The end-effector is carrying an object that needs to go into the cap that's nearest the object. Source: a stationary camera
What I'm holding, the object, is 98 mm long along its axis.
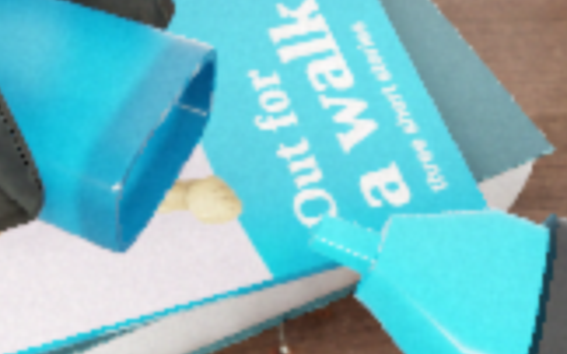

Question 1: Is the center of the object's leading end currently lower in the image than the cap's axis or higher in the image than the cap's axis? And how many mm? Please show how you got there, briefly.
Leading end at (310, 227), cap at (170, 149)
Gap along the axis ≈ 17.6 mm
Pushed straight in, it lands at (171, 174)
Its miss has a component of 23.4 px toward the bottom of the picture
Scale that way ≈ 8.91 px/mm
Offset = 23.4 / 8.91 = 2.6 mm
So: Lower, 2.6 mm
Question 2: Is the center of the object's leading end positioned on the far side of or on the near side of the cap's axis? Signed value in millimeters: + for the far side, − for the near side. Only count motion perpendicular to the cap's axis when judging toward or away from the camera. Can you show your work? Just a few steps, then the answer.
Leading end at (310, 227), cap at (170, 149)
Gap along the axis ≈ 17.6 mm
Pushed straight in, it lands at (171, 174)
Its miss has a component of 8.9 px to the far side
Scale that way ≈ 2.51 px/mm
Offset = 8.9 / 2.51 = 3.5 mm
So: 3.5
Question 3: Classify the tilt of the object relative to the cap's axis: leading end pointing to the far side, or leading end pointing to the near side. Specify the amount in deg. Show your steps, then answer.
If it were straight, the object would be seen about 86° from end-on
It's seen about 91° from end-on
Its back end leans 91 - 86 = 5° to the far side, so its leading end points to the near side
So: Near side, 5 deg
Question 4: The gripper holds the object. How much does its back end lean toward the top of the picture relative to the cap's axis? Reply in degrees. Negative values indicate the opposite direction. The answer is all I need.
-3
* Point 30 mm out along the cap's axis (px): (424, 244)
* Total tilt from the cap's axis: 6 deg
